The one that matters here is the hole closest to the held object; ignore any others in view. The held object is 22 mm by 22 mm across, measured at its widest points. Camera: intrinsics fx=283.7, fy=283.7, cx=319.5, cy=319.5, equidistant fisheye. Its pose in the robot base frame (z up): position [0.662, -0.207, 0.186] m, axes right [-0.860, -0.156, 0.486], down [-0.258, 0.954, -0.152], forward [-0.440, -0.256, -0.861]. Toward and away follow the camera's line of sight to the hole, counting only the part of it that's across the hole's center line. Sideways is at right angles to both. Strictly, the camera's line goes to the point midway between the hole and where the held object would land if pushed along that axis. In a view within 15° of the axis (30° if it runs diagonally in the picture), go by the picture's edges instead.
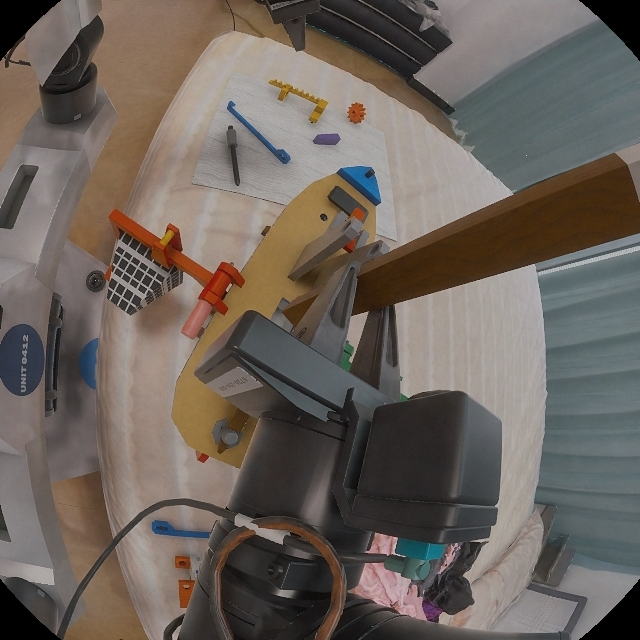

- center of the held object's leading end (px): (297, 313)
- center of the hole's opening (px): (285, 317)
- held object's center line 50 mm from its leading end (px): (327, 300)
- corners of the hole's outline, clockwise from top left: (282, 297), (302, 310), (288, 338), (267, 325)
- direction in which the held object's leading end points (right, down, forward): [-0.50, 0.16, 0.85]
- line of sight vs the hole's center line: 24°
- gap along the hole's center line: 26.6 mm
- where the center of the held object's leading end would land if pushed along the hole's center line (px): (285, 318)

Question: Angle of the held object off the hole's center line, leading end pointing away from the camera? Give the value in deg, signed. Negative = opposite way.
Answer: -1

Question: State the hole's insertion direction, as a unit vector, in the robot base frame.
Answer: [0.00, 0.00, -1.00]

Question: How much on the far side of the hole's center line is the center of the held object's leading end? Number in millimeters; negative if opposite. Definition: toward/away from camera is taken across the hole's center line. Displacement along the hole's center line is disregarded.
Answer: -0.5

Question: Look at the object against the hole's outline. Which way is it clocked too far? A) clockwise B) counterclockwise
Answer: A

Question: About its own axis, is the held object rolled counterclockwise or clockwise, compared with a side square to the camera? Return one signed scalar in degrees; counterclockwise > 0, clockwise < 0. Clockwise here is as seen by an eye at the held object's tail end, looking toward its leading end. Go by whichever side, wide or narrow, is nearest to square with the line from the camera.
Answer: 22

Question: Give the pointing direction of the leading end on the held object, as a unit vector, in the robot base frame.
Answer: [0.02, 0.01, -1.00]

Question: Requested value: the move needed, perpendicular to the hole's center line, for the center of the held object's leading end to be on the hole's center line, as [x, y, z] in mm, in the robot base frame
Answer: [-0.2, -0.6, 0.0]

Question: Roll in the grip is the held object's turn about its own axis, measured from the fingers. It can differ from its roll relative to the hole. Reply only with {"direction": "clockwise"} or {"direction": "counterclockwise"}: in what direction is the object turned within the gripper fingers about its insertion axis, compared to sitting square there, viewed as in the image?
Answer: {"direction": "clockwise"}

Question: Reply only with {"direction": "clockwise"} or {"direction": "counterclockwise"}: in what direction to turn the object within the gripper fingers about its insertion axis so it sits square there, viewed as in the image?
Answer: {"direction": "counterclockwise"}

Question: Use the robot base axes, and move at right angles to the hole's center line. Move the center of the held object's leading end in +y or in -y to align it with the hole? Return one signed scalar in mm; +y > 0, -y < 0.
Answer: -0.6
